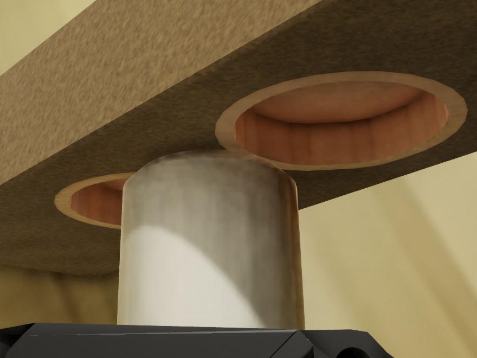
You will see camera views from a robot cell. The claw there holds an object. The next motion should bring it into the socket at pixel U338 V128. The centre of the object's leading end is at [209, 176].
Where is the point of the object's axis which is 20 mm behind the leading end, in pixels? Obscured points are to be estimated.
[210, 253]
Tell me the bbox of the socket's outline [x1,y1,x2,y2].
[233, 80, 447, 165]
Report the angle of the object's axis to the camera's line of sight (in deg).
69.4
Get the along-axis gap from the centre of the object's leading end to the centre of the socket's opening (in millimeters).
1.4
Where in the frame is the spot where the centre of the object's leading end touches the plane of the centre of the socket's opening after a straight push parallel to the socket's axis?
[209, 171]
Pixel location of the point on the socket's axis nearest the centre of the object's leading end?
[339, 134]
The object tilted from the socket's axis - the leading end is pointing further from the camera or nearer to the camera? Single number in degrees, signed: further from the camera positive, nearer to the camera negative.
1.3
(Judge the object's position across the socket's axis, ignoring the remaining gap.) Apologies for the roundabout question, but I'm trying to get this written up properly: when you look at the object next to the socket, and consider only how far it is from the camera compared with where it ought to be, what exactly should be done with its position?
Move it closer to the camera
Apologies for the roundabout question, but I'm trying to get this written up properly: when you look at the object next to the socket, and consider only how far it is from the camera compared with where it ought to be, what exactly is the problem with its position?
It's too far from the camera
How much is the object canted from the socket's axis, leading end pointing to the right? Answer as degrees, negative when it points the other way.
0.7
